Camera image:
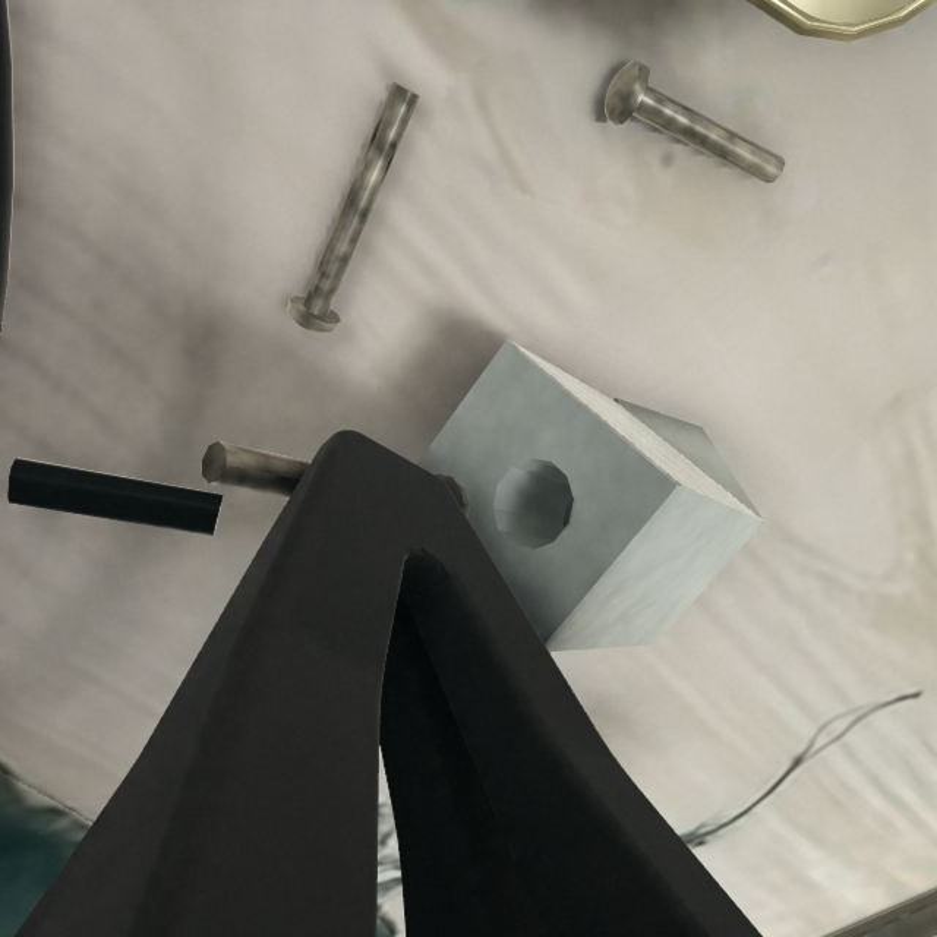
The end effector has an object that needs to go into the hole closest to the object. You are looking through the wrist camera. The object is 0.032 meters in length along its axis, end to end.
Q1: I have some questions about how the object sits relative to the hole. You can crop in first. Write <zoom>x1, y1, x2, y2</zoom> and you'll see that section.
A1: <zoom>150, 200, 660, 710</zoom>
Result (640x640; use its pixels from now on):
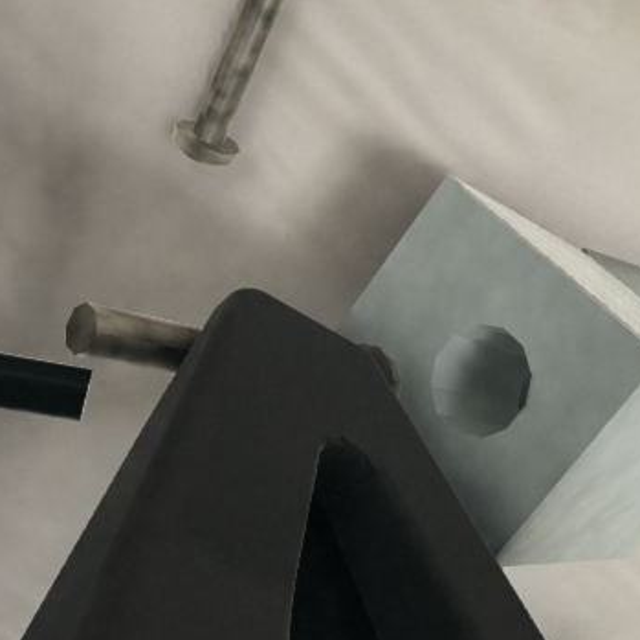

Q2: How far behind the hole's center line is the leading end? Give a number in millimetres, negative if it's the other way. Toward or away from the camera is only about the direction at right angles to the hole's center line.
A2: 8.3

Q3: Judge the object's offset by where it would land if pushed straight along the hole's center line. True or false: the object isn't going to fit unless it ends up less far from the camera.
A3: True

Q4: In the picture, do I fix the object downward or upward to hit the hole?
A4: Fix it upward in the picture.

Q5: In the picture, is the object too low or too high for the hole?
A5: It's too low in the picture.

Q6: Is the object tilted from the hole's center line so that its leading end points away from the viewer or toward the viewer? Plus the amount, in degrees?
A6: 3.8 degrees toward

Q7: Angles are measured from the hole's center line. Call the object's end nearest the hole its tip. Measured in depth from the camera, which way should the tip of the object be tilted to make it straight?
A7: Away from the camera

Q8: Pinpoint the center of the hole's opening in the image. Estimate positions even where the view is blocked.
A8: (479, 380)

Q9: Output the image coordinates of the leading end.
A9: (377, 387)

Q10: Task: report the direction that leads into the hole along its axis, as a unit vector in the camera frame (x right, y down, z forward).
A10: [0.56, 0.16, 0.81]

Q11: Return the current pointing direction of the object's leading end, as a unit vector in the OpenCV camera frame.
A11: [0.61, 0.17, 0.77]

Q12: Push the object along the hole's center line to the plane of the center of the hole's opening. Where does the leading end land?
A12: (401, 392)
